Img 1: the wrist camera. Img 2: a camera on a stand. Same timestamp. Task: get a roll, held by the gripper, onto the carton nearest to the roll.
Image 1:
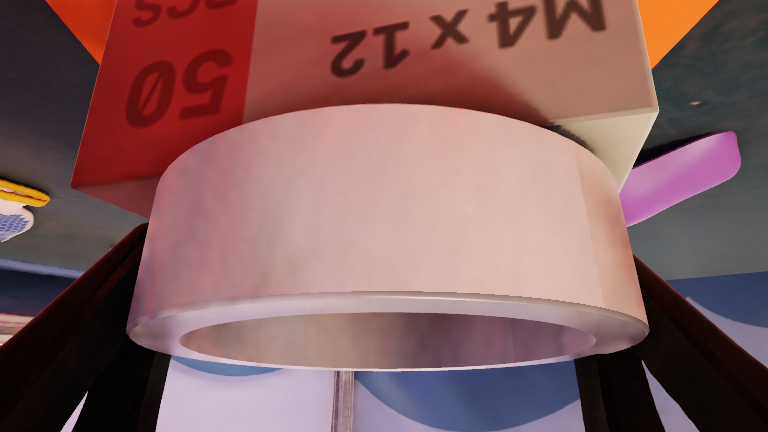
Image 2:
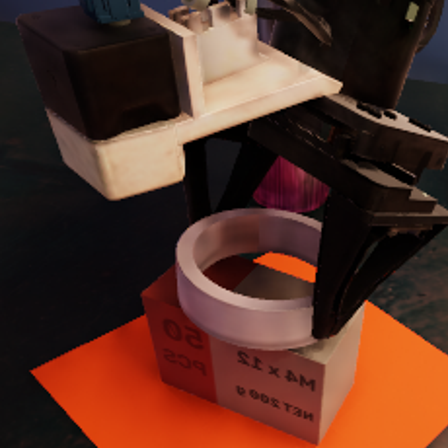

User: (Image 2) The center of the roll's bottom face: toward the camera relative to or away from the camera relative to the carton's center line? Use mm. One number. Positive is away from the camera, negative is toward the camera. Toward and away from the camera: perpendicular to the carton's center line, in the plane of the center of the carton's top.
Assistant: -2.8

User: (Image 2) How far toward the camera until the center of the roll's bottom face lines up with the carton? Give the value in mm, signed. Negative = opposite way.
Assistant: -2.8

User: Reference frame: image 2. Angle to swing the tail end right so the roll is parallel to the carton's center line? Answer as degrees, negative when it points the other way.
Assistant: -4

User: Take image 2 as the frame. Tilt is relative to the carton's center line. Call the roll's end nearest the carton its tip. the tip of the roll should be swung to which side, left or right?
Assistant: right
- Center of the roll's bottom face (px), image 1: (386,231)
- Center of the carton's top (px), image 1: (360,208)
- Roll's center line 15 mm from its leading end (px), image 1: (386,303)
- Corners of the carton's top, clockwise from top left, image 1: (63,188), (665,110), (606,225), (226,252)
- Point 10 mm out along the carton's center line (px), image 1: (358,253)
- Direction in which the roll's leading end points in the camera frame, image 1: [0.00, -0.92, 0.40]
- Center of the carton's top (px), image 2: (256,297)
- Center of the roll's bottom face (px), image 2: (267,292)
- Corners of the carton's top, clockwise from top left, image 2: (138,293), (199,240), (366,300), (325,364)
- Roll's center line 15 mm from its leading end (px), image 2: (269,268)
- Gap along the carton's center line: 5.8 mm
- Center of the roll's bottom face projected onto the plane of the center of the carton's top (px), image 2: (267,300)
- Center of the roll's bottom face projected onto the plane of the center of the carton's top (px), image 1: (386,205)

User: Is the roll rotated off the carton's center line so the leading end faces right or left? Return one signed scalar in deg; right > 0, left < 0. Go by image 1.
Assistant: -1

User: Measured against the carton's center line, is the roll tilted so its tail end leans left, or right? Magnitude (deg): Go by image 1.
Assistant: 1 deg right

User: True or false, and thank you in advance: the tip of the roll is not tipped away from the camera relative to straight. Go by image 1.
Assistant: False
